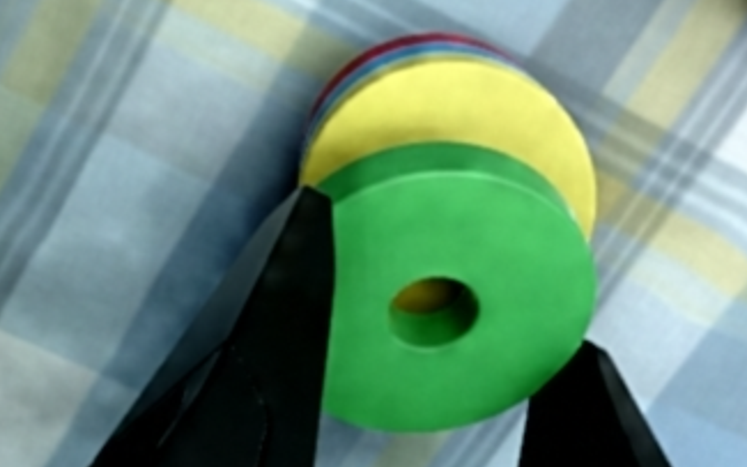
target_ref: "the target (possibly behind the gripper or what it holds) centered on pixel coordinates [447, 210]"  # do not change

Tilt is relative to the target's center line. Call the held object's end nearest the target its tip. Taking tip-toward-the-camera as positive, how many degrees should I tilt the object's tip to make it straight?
-15 degrees
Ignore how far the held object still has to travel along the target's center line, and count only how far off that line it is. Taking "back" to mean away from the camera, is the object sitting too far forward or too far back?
too far back
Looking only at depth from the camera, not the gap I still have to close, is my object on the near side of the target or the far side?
It's on the far side.
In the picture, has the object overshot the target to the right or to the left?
It has overshot to the left.
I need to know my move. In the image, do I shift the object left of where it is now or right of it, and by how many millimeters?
Right of it, 5.8 mm
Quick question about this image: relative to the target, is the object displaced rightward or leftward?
It's displaced leftward.
